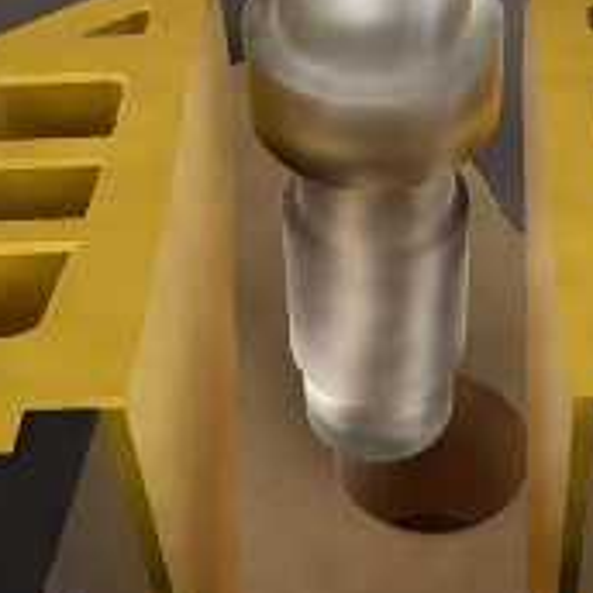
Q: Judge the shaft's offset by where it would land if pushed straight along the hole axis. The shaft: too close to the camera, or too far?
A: Too far

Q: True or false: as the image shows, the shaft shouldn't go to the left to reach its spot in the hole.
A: True

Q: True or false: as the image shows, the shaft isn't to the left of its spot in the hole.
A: False

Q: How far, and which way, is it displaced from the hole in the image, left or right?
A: 5.1 mm left
